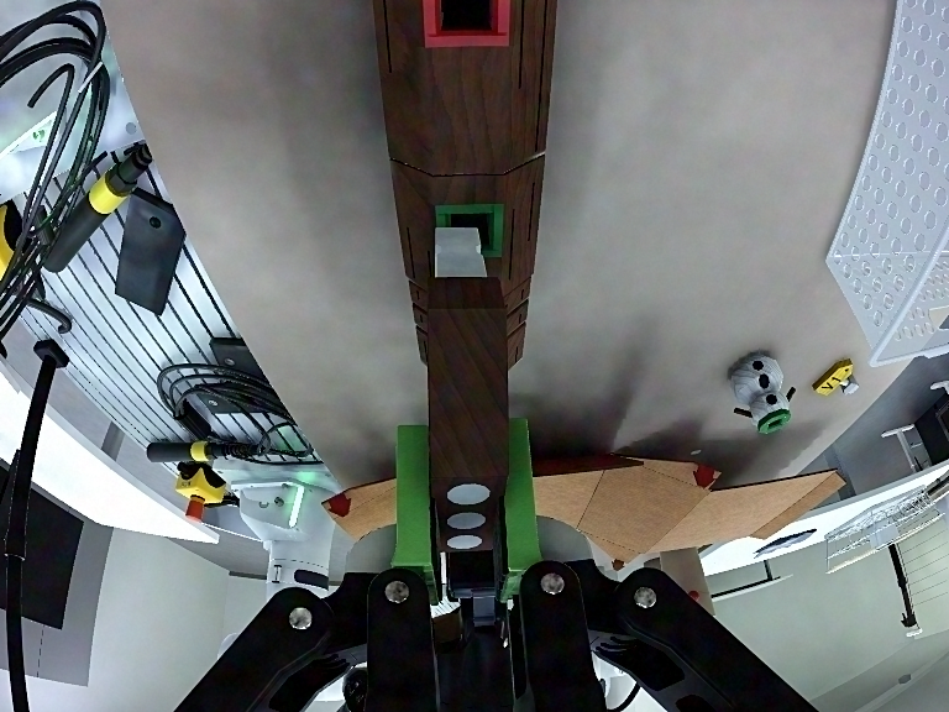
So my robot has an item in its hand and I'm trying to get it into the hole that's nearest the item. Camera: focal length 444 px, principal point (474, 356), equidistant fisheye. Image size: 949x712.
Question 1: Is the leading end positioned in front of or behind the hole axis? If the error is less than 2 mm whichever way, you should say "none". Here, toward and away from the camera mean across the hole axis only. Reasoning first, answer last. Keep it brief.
Leading end at (455, 240), hole at (469, 232)
Gap along the axis ≈ 10.4 mm
Pushed straight in, it lands at (455, 221)
Its miss has a component of 11.6 px toward the viewer
Scale that way ≈ 2.59 px/mm
Offset = 11.6 / 2.59 = 4.5 mm
So: In front
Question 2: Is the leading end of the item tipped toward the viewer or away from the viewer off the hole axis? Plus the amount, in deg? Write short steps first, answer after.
Leading end at (455, 240)
50 mm back along its center line: (466, 355)
If it were straight, that would be at (458, 377)
The difference has a component of 19.8 px toward the viewer
At about 2.9 px/mm, that's 19.8 / 2.9 = 6.8 mm
Its back end leans asin(6.8 / 50) = 8° that way, so its leading end points away from the viewer
So: Away, 8 degrees
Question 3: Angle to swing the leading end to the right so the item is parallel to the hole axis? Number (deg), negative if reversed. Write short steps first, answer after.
Leading end at (455, 240)
50 mm back along its center line: (466, 355)
If it were straight, that would be at (458, 377)
The difference has a component of 9.3 px to the right
At about 4.73 px/mm, that's 9.3 / 4.73 = 2.0 mm
Its back end leans asin(2.0 / 50) = 2° that way, so its leading end points to the left
So: 2
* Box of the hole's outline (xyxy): [446, 213, 492, 250]
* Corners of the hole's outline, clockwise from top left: (446, 214), (492, 213), (491, 249), (448, 250)
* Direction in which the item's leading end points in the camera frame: [-0.08, -0.68, 0.73]
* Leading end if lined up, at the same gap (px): (471, 251)
